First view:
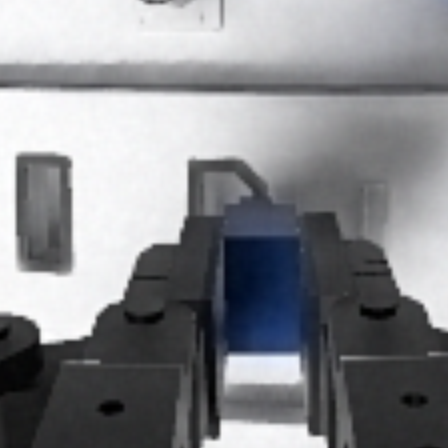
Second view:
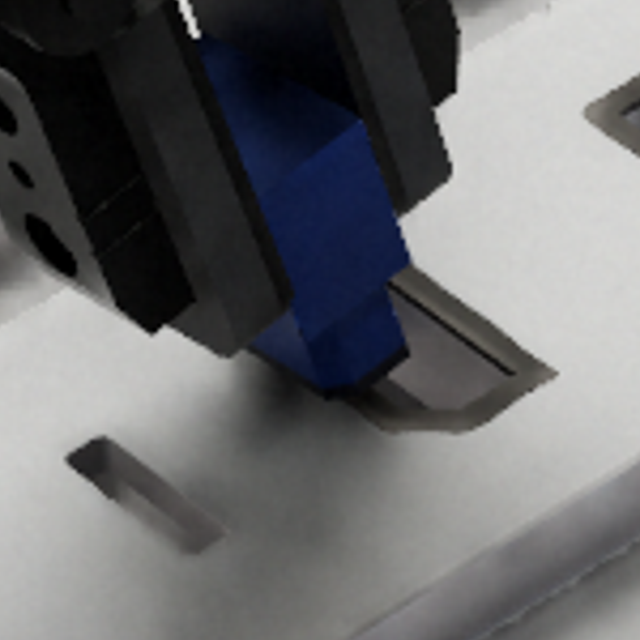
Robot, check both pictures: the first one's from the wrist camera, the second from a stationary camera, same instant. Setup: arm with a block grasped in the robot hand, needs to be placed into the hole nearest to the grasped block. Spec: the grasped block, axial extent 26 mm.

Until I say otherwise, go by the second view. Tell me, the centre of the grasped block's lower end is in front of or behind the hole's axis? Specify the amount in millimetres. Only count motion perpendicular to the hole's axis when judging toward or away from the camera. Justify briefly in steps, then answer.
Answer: The second view: leading end at [316, 345], hole at [399, 346]
The first view: leading end at [260, 238], hole at [227, 221]
Let g be the gap along the axis, d the offset away from the second view's camera, and s the offset to the right in the second view
s ≈ -6.9 mm
In the second view it looks 0.5 mm out along the axis: 0.75 g + 0.67 d = 0.5
In the first view it looks -2.3 mm out along the axis: 0.27 g + 0.95 d + 0.13 s = -2.3
Solving: g = 2.7 mm, d = -2.2 mm
Final answer: In front, 2.2 mm
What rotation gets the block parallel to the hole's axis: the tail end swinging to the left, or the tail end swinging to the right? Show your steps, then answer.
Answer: Leading end at [316, 345]
20 mm back along its center line: [250, 170]
If it were straight, that would be at [306, 165]
The difference has a component of 55.3 px to the left
At about 12.11 px/mm, that's 55.3 / 12.11 = 4.6 mm
Its tail end leans asin(4.6 / 20) = 13° that way, so its leading end points to the right
Final answer: Right
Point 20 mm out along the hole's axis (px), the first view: [203, 243]
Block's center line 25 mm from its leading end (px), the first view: [261, 294]
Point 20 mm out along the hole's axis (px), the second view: [390, 167]
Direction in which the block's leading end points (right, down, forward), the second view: [0.25, 0.74, 0.63]
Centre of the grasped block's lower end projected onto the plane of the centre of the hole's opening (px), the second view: [318, 369]
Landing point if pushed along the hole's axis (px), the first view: [263, 235]
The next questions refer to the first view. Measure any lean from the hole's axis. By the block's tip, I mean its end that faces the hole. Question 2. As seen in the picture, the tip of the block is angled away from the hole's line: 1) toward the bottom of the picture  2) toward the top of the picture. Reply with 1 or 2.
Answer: 2
